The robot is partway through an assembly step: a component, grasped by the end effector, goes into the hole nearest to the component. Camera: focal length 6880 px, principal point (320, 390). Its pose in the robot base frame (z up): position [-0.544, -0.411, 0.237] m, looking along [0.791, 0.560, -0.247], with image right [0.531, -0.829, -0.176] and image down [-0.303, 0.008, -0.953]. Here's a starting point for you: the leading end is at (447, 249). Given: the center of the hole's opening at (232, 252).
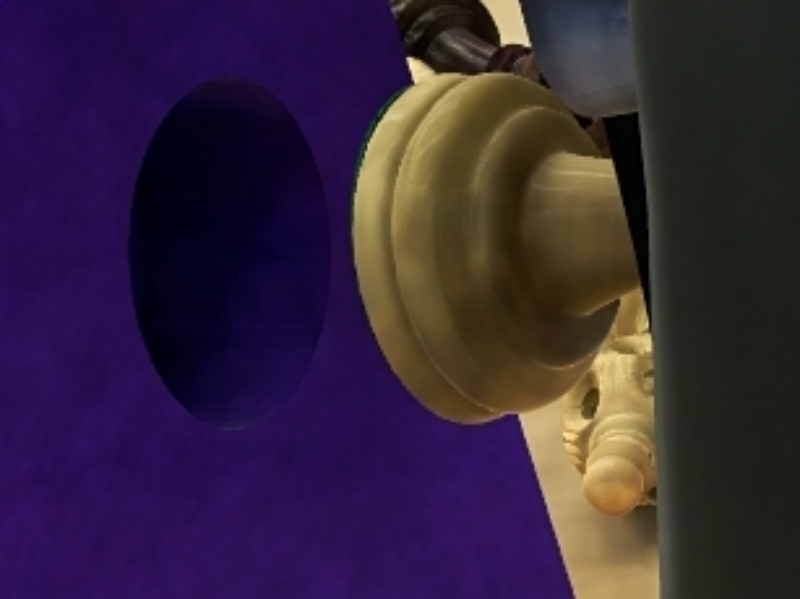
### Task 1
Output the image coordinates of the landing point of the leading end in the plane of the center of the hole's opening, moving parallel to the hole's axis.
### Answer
(232, 254)
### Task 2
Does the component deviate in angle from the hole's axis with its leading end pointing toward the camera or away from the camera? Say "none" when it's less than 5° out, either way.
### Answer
none
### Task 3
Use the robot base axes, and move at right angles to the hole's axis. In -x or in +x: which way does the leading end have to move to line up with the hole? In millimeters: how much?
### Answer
0.0 mm
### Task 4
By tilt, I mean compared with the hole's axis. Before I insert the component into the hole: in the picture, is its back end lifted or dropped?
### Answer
Lifted
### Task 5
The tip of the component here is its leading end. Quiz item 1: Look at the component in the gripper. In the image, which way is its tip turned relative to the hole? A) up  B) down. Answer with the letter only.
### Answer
B
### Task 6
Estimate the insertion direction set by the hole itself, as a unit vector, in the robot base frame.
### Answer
[0.00, 1.00, 0.00]
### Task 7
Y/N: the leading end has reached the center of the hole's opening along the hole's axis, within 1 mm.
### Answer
No
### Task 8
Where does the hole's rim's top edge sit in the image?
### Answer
(227, 74)
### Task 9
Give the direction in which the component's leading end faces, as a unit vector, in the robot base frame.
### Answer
[-0.01, 1.00, -0.09]
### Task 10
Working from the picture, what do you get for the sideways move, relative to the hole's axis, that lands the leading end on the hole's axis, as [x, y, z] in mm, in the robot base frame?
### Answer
[0.0, 0.0, 0.2]
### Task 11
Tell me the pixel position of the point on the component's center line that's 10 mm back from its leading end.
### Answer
(541, 237)
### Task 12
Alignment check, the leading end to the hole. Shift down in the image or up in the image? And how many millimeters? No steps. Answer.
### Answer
Up, 0.2 mm
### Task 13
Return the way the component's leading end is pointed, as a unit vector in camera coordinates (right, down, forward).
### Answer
[-0.81, 0.09, 0.57]
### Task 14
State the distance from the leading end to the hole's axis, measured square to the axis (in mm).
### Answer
0.2 mm
